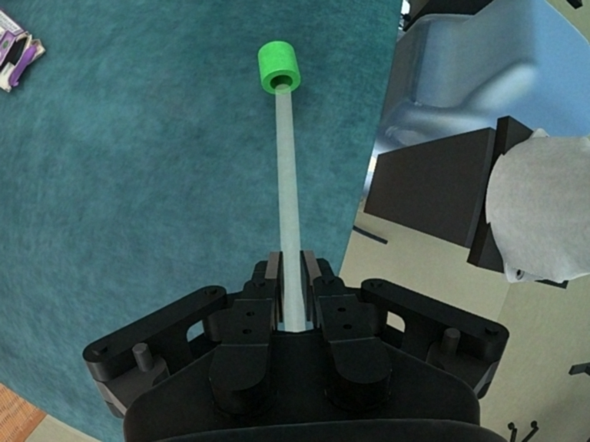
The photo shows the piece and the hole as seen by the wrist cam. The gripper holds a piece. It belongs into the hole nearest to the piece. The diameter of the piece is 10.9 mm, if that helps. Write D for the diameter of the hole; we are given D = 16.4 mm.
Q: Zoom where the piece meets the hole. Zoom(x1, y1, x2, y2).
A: zoom(240, 60, 340, 160)
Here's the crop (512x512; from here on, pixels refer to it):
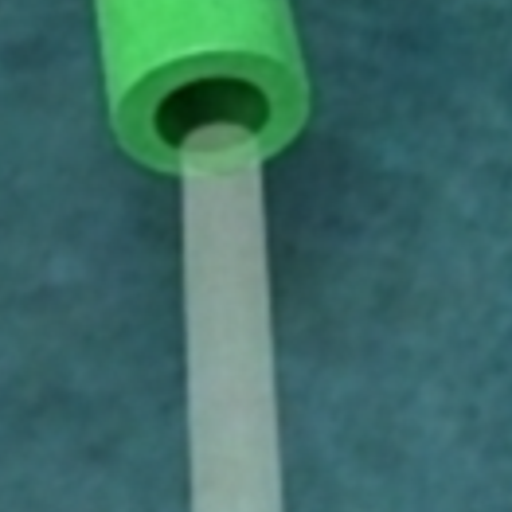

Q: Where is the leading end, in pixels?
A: (220, 149)

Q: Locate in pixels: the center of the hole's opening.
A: (212, 115)

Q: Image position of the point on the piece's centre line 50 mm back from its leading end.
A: (234, 444)

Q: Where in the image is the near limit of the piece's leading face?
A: (215, 123)

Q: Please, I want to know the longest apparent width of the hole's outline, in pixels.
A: 118 px

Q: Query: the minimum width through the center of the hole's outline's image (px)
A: 74 px

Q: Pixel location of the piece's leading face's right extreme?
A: (259, 145)

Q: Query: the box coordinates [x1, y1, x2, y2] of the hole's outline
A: [153, 76, 270, 152]

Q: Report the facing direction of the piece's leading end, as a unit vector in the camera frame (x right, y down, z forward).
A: [-0.05, -0.95, 0.29]

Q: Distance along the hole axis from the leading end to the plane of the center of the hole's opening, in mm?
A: 3.0 mm

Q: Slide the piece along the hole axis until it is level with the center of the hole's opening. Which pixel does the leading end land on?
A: (217, 134)

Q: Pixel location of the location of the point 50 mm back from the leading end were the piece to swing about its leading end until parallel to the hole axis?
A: (274, 451)

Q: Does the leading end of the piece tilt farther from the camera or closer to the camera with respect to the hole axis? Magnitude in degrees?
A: farther, 4°

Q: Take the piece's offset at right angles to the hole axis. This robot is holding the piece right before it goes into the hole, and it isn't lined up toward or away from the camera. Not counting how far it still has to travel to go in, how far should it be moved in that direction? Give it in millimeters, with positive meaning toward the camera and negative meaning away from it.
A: +4.3 mm

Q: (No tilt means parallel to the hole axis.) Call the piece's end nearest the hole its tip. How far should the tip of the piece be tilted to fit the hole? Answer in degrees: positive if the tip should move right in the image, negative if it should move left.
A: -5°

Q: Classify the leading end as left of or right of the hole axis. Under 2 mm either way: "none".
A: none

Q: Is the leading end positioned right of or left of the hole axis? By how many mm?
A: right, 0.3 mm
